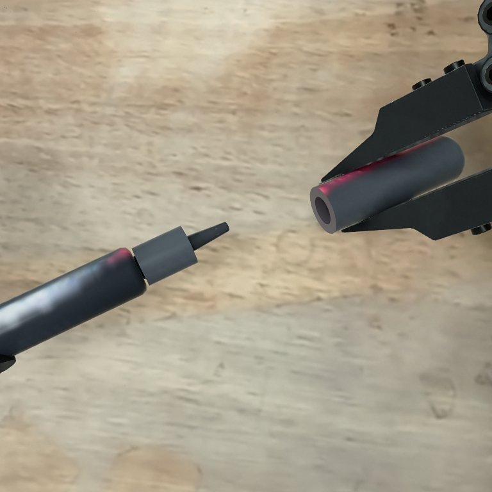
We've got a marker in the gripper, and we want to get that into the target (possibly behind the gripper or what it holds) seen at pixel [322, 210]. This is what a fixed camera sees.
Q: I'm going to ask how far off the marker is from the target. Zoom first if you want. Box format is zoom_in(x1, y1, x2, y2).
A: zoom_in(100, 70, 360, 330)
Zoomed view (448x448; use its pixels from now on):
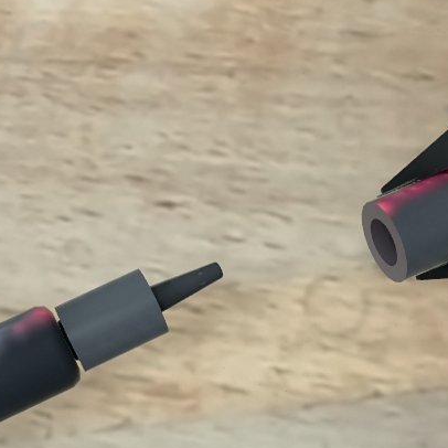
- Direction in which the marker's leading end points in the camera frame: [0.89, -0.43, 0.17]
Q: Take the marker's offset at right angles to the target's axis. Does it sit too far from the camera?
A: No.
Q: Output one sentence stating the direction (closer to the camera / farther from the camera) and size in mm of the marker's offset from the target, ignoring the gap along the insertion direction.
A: The marker is 2.3 mm closer to the camera.
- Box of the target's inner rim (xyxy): [370, 218, 397, 266]
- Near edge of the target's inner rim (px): (393, 239)
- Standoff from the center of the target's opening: 29.7 mm
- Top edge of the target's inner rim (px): (373, 218)
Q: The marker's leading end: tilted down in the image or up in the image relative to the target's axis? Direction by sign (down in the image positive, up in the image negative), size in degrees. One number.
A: -2.6
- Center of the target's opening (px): (383, 242)
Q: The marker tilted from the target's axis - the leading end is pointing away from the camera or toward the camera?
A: Toward
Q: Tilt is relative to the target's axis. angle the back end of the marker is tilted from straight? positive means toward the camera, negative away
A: -3.9°
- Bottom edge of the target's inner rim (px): (393, 266)
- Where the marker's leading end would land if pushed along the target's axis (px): (373, 205)
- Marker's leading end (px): (220, 268)
